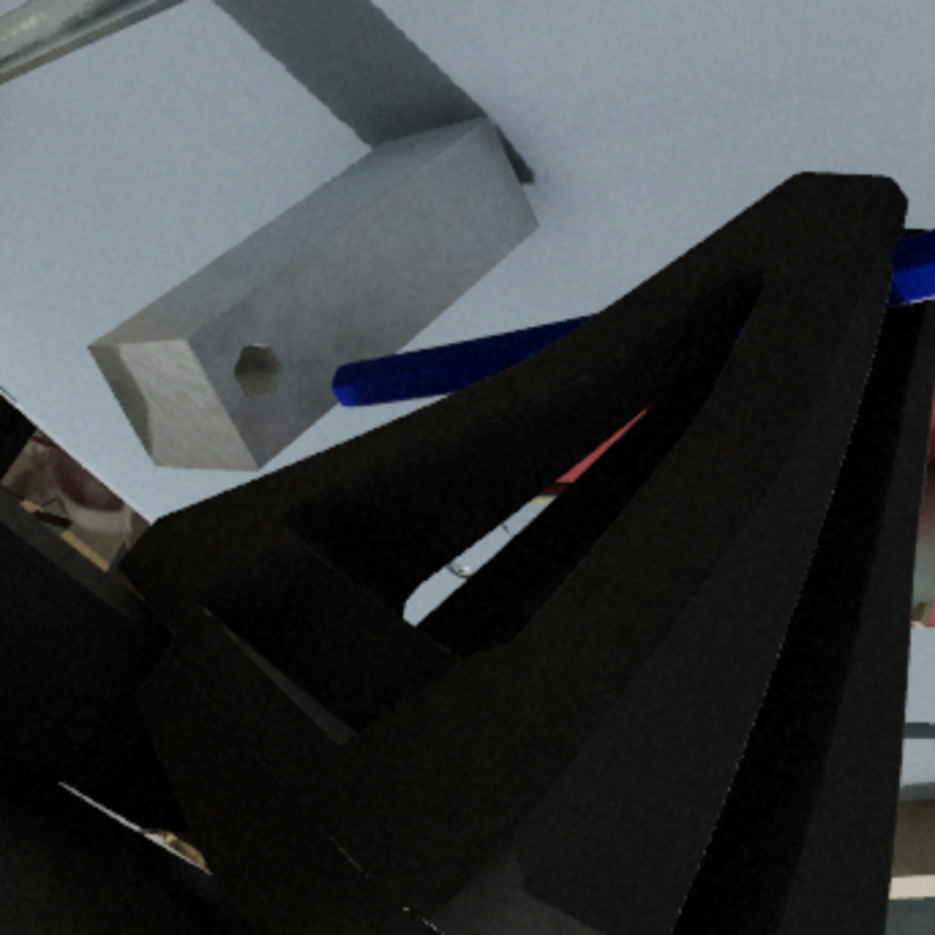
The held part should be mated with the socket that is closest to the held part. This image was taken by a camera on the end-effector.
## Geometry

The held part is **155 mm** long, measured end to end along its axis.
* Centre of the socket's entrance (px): (258, 371)
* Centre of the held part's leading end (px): (344, 387)
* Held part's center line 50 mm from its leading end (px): (632, 334)
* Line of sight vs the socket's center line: 36 deg
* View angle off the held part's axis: 39 deg
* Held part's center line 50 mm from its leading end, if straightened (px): (642, 363)
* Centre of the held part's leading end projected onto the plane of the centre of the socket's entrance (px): (310, 388)
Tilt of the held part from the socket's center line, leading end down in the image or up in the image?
Down
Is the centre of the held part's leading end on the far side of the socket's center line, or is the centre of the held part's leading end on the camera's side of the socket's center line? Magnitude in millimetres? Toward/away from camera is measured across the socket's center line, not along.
Far side, 8.7 mm
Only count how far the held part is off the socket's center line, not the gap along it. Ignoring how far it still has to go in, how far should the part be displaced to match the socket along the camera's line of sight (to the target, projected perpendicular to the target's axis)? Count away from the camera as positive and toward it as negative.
-8.7 mm
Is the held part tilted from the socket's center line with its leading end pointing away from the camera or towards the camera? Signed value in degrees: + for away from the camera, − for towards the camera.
1
